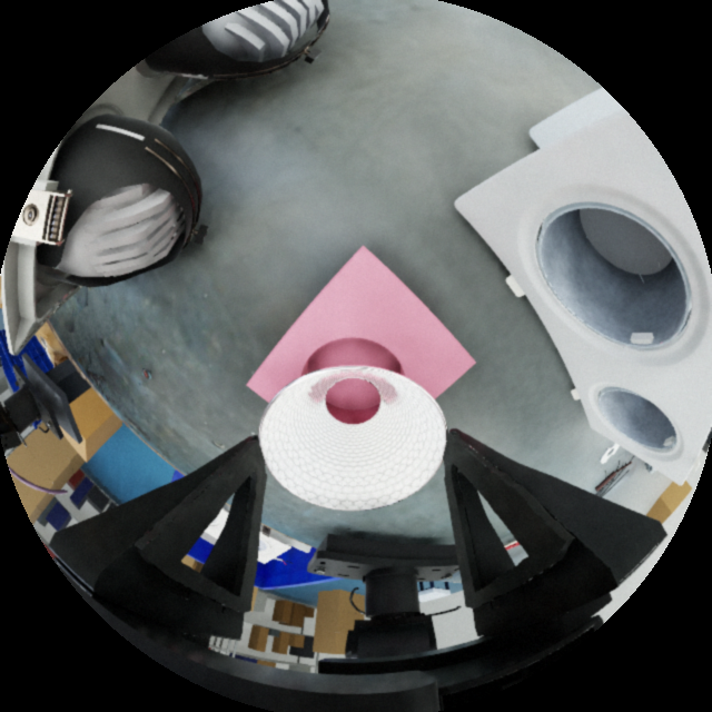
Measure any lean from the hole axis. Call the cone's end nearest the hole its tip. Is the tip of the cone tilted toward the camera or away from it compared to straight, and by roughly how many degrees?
Away from the camera, 3.6°

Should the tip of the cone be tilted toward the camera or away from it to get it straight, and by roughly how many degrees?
Toward the camera, 3.6°

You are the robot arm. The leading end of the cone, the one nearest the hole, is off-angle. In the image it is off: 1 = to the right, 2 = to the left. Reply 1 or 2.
2

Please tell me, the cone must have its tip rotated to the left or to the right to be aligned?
To the right.

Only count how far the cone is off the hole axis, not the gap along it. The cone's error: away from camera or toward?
Away from the camera.

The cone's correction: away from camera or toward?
Toward the camera.
